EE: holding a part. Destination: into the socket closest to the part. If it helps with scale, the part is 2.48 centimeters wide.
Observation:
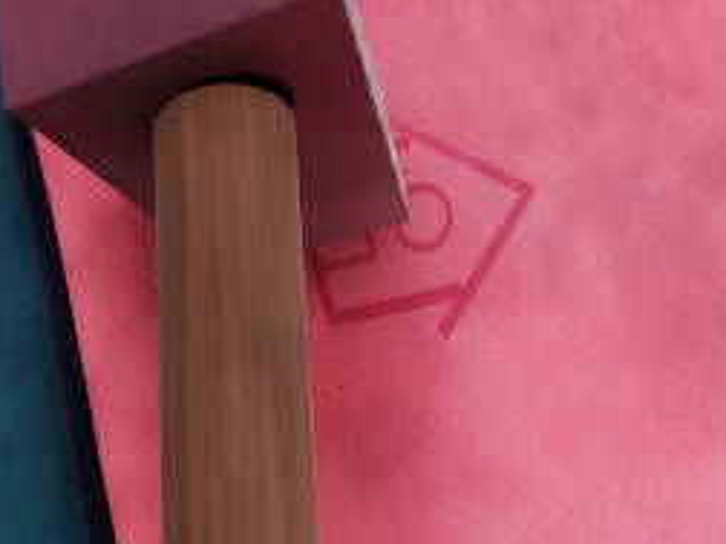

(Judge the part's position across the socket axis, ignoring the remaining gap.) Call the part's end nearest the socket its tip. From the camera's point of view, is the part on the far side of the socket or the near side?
The near side
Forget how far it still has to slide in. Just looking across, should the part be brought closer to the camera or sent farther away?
farther away
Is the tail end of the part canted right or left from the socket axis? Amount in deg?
7 degrees left
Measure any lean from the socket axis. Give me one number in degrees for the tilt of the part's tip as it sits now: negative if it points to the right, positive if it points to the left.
-7°
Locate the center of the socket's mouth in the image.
(224, 114)
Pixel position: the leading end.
(223, 116)
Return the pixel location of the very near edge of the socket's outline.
(217, 75)
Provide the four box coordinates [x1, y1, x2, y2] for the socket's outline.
[153, 73, 294, 149]
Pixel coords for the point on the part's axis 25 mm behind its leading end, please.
(229, 249)
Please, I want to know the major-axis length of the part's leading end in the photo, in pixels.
135
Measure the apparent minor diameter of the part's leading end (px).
71
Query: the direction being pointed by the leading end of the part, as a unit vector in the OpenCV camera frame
[-0.03, -0.98, 0.20]
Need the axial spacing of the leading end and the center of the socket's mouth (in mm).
2.3
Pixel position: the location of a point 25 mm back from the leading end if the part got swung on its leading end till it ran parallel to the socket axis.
(247, 248)
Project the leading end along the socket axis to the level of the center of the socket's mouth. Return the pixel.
(221, 104)
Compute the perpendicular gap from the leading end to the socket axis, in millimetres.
3.7
